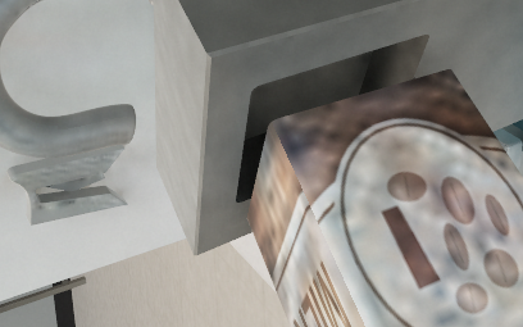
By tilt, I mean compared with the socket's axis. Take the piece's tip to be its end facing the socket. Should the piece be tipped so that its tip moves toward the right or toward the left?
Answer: Its tip should move toward the left.
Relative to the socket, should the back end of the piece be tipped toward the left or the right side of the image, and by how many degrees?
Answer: Toward the right side, 4 degrees
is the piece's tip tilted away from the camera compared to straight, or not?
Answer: no
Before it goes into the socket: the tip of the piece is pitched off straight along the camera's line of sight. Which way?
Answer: Toward the lens
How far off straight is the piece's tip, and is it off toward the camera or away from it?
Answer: 2°, toward the camera
